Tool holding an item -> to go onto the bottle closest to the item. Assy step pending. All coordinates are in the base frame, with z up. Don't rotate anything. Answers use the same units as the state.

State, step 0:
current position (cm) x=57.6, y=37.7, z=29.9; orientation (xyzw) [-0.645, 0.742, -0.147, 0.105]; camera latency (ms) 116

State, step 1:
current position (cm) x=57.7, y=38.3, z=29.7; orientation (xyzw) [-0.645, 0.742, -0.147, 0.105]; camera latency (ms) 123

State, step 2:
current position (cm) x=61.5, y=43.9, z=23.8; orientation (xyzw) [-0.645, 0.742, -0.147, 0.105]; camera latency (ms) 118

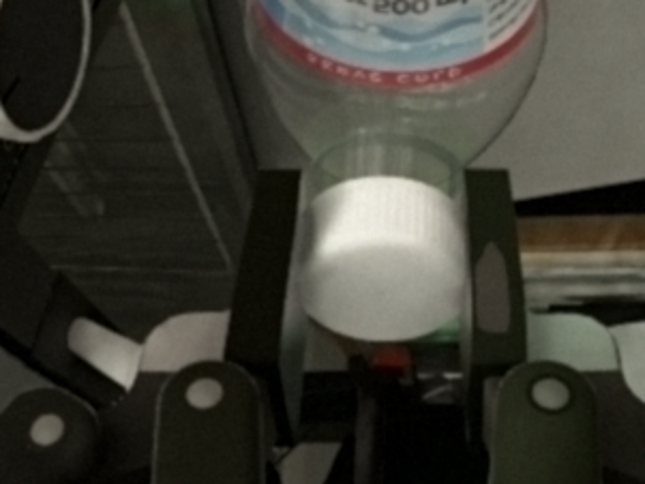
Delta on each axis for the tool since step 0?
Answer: x=3.9, y=6.2, z=-6.1
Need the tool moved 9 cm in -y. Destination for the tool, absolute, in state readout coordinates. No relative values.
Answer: x=61.5, y=34.9, z=23.8
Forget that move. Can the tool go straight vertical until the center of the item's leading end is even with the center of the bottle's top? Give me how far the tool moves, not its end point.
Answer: x=0.0, y=0.0, z=-1.7
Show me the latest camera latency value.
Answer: 118 ms
